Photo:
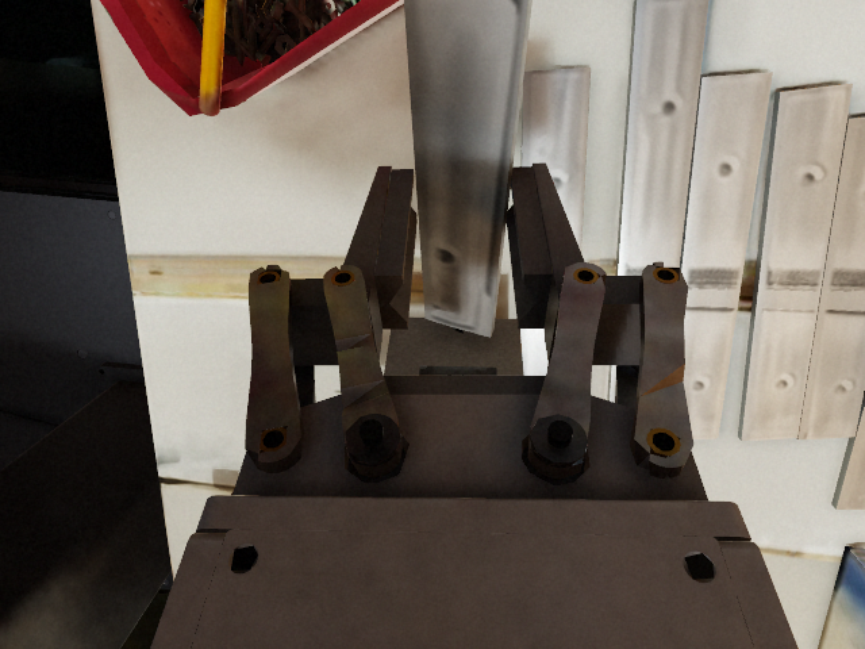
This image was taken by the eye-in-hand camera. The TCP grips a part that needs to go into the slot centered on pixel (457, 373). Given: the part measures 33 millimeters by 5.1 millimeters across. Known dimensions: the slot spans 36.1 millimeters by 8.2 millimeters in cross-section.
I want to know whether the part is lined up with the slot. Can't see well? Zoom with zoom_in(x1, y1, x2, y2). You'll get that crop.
zoom_in(260, 0, 660, 400)
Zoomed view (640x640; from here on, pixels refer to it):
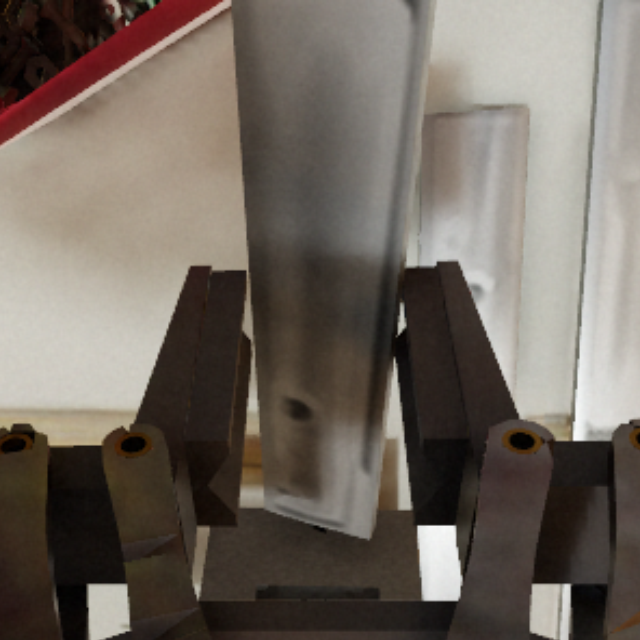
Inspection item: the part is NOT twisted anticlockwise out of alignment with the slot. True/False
True
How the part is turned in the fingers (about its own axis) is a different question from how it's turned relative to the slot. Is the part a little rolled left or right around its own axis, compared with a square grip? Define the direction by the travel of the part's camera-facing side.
left
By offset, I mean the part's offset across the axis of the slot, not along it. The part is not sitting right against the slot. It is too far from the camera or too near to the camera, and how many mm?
Too far from the camera, by 18.9 mm.
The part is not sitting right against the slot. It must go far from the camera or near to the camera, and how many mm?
Near to the camera, by 18.9 mm.
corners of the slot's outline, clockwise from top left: (256, 584), (379, 587), (380, 609), (254, 606)
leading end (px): (318, 518)
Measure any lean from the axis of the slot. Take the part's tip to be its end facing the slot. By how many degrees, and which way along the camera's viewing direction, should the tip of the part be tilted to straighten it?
9.1° toward the camera
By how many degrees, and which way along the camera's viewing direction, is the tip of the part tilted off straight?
9.1° away from the camera
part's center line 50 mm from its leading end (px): (321, 402)
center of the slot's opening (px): (317, 596)
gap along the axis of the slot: 13.2 mm
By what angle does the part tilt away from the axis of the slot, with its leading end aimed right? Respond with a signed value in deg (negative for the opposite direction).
-0.8
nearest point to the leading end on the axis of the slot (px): (317, 567)
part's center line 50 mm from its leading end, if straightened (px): (318, 381)
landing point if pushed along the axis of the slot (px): (318, 548)
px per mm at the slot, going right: 3.4
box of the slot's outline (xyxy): [254, 584, 380, 609]
